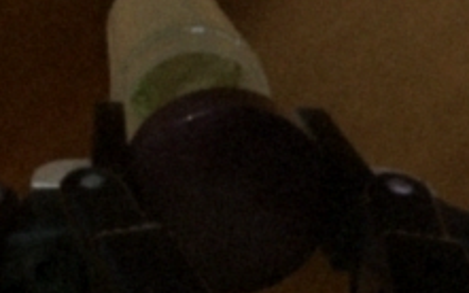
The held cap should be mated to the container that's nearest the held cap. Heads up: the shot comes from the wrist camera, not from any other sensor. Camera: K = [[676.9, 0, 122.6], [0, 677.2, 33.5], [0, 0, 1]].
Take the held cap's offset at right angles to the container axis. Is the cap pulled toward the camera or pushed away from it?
pushed
